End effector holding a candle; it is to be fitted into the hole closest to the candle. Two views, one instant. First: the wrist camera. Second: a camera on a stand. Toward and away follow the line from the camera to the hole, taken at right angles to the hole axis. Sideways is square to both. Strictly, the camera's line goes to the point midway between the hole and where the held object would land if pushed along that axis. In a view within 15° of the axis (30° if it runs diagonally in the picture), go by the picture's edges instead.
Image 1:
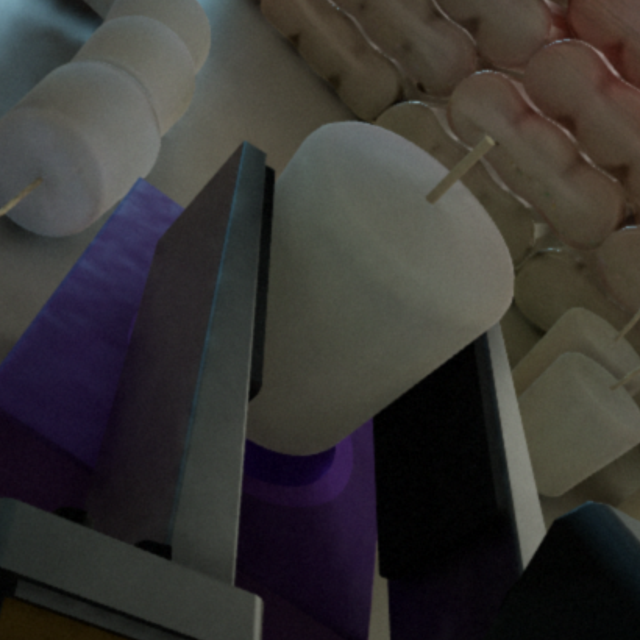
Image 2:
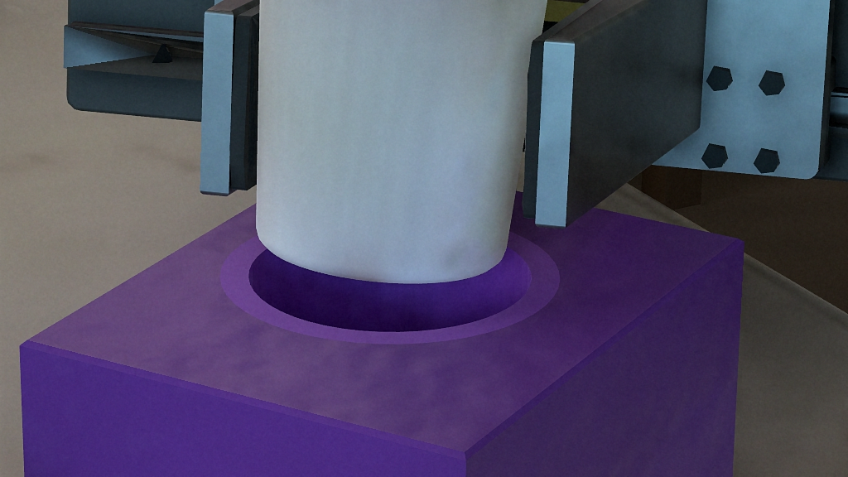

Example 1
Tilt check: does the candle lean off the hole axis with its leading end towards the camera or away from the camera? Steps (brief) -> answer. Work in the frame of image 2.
If it were straight, the candle would be seen about 67° from end-on
It's seen about 74° from end-on
Its top leans 74 - 67 = 7° away from the camera, so its leading end points towards the camera
Final answer: Towards
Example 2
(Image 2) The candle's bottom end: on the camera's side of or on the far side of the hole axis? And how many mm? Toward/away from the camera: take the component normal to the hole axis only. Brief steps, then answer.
Image 2: leading end at [379, 250], hole at [390, 274]
Image 1: leading end at [264, 374], hole at [246, 393]
Let g be the gap along the axis, d the offset away from image 2's camera, and s the offset to the right in image 2
s ≈ -1.4 mm
In image 2 it looks 3.3 mm out along the axis: 0.92 g + 0.39 d = 3.3
In image 1 it looks 4.5 mm out along the axis: 0.84 g - 0.39 d - 0.38 s = 4.5
Solving: g = 4.1 mm, d = -1.3 mm
Final answer: Camera's side, 1.3 mm
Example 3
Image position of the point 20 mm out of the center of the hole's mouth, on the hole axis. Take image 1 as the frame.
[315, 316]
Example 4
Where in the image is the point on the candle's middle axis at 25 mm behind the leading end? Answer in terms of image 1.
[349, 284]
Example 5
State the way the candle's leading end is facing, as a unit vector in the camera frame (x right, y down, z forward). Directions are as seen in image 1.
[-0.53, 0.58, 0.62]
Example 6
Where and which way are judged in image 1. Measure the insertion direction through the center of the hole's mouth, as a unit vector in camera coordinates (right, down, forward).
[-0.57, 0.65, 0.50]
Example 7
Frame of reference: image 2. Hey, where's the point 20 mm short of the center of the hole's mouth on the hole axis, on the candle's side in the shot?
[391, 138]
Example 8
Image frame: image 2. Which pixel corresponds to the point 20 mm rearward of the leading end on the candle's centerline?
[392, 108]
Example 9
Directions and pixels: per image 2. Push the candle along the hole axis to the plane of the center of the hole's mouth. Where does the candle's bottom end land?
[379, 278]
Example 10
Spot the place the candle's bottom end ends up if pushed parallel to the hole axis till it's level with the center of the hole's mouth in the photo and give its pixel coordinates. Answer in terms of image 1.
[250, 389]
